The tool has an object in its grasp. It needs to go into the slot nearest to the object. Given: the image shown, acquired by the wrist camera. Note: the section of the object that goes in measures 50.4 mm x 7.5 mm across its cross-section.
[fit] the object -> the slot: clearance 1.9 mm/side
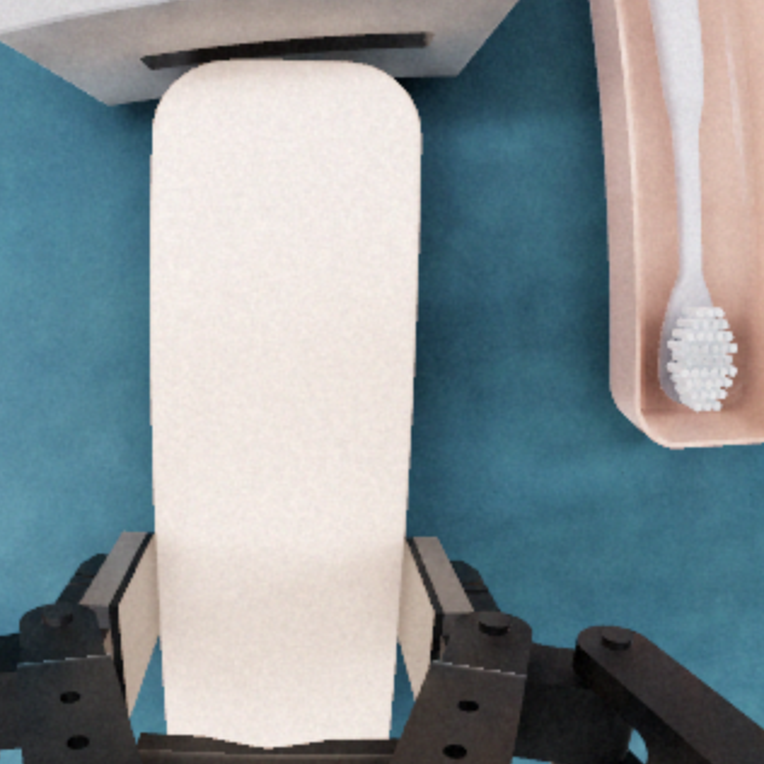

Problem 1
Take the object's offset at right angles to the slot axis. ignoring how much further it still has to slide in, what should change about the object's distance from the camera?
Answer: make it closer
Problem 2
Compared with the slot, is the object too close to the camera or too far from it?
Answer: Too far
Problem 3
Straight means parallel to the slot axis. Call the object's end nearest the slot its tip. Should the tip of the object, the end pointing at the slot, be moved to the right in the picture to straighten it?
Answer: No
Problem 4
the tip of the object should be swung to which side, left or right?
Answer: left
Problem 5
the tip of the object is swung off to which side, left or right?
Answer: right
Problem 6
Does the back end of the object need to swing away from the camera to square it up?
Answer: Yes
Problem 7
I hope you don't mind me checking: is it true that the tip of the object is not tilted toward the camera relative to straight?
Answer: Yes
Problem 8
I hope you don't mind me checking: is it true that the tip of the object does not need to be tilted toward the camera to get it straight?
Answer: No
